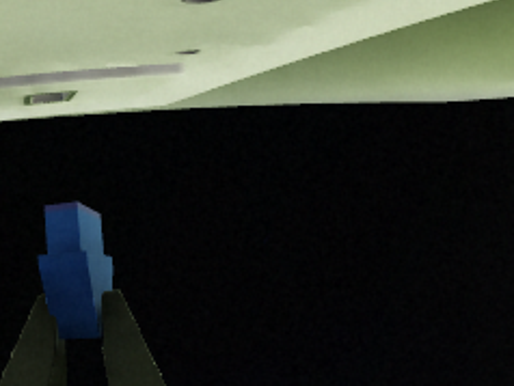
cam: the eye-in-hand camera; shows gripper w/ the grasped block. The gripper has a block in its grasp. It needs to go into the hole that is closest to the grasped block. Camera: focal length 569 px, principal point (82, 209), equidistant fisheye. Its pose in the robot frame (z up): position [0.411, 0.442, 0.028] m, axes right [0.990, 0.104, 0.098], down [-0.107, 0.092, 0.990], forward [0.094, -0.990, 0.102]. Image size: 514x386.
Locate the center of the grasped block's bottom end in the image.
(73, 210)
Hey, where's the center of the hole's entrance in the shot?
(49, 98)
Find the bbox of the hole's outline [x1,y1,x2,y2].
[31, 92, 69, 104]
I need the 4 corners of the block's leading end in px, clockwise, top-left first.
(43, 205), (77, 201), (100, 213), (71, 217)
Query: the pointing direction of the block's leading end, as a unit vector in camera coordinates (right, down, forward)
[-0.08, -0.98, 0.16]
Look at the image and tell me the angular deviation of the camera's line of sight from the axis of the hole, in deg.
84°
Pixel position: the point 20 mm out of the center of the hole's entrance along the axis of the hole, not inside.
(58, 187)
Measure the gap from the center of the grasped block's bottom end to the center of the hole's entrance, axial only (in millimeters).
24 mm
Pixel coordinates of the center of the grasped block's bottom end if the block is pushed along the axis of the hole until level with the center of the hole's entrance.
(62, 91)
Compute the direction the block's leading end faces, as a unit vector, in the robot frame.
[0.04, -0.26, -0.96]
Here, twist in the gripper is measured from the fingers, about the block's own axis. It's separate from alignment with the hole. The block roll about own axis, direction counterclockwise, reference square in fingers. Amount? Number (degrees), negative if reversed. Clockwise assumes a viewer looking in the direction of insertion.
12
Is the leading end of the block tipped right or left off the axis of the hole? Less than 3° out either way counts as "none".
none
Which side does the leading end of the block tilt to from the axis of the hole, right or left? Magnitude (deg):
right, 1°
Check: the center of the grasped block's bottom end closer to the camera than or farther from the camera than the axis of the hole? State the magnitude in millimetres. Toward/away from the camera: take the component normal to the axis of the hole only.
Unclear from this view: probably between 26 mm closer and 6 mm closer. I'd look again from closer, or from another side.
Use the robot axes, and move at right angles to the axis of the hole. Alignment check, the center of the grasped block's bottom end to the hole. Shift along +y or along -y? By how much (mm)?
Can't tell exactly from this view: probably between 28 mm -y and 9 mm -y. I'd look again from closer, or from another side.
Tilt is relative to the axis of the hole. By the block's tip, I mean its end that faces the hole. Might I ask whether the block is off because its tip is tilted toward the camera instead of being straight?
No
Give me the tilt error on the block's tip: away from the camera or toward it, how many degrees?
Away from the camera, 15°
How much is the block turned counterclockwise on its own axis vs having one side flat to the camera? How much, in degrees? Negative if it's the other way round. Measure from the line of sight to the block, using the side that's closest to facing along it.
16
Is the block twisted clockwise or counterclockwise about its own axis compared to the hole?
counterclockwise
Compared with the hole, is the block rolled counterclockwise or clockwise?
counterclockwise
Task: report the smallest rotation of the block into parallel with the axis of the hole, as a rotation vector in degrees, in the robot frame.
[15, 2, 0]
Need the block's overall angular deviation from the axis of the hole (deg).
15°
